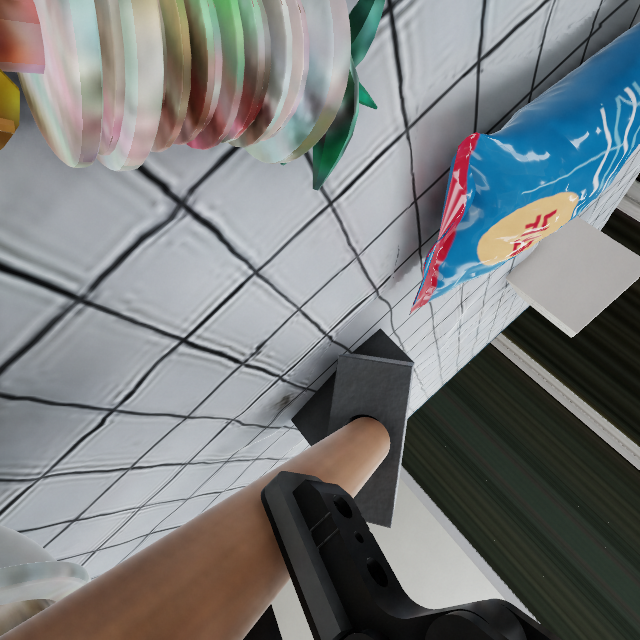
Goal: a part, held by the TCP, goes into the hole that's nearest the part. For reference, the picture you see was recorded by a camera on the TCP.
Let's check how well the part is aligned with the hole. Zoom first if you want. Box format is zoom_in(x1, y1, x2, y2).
zoom_in(300, 370, 430, 500)
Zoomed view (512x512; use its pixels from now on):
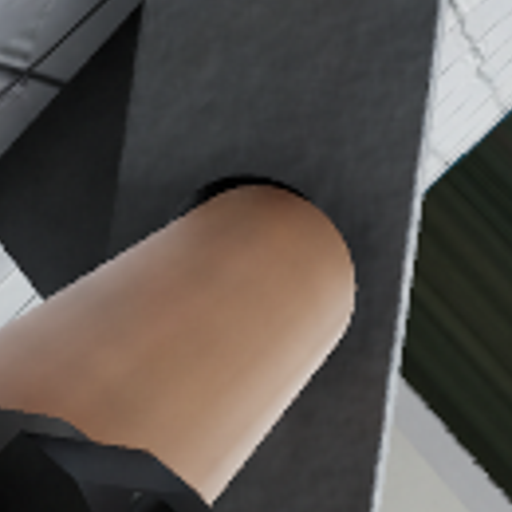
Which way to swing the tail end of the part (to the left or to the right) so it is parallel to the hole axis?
Right
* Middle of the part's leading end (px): [264, 278]
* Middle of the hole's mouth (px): [250, 269]
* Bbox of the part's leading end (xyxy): [175, 184, 356, 372]
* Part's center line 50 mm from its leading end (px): [160, 370]
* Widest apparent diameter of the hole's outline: 193 px
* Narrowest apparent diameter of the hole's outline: 179 px
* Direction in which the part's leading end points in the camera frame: [0.34, 0.07, 0.94]
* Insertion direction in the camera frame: [0.25, 0.07, 0.97]
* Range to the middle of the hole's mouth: 24.5 cm
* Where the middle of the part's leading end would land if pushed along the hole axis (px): [268, 270]
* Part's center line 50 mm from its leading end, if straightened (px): [204, 375]
